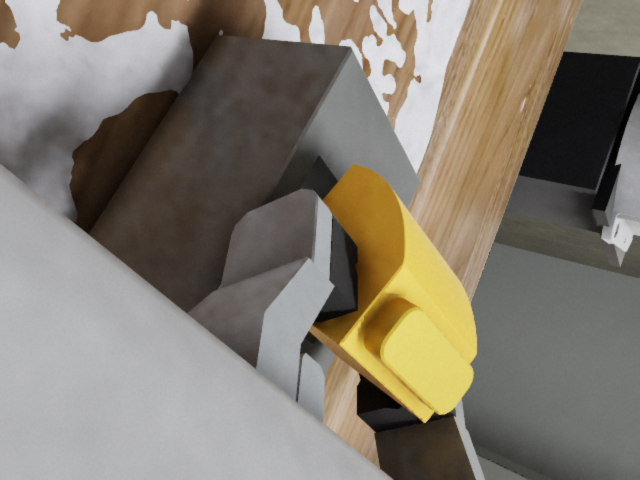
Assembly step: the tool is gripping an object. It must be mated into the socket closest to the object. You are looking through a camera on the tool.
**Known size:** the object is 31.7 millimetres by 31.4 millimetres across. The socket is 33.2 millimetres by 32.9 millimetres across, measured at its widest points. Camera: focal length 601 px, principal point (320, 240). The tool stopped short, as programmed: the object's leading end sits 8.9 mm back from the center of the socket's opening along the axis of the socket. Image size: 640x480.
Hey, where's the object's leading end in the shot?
(344, 265)
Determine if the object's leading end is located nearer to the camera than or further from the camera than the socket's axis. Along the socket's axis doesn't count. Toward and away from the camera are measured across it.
nearer
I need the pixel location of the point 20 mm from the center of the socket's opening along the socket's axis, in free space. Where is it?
(392, 281)
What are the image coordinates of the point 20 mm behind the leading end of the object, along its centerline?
(407, 299)
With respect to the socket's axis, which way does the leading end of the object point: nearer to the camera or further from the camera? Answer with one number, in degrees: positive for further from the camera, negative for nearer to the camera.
17
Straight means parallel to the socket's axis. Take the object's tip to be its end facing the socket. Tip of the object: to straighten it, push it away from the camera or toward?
Toward
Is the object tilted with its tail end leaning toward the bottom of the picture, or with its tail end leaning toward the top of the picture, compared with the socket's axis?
down
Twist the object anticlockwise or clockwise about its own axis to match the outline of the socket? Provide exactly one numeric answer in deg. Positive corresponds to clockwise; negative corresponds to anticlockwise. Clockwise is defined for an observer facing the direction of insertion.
-4
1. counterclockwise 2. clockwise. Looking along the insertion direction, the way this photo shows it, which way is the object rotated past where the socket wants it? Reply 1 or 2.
2
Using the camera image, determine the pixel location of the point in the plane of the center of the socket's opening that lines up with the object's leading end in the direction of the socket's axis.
(312, 254)
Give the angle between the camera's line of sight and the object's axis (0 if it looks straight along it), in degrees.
42°
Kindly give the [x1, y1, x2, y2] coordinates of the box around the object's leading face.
[253, 162, 420, 356]
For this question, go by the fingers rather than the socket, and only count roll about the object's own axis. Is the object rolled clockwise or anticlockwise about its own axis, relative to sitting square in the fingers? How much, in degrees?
anticlockwise, 1°
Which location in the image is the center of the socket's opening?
(316, 255)
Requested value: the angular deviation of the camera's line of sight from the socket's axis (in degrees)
57°
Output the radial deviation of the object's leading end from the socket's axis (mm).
1.7 mm
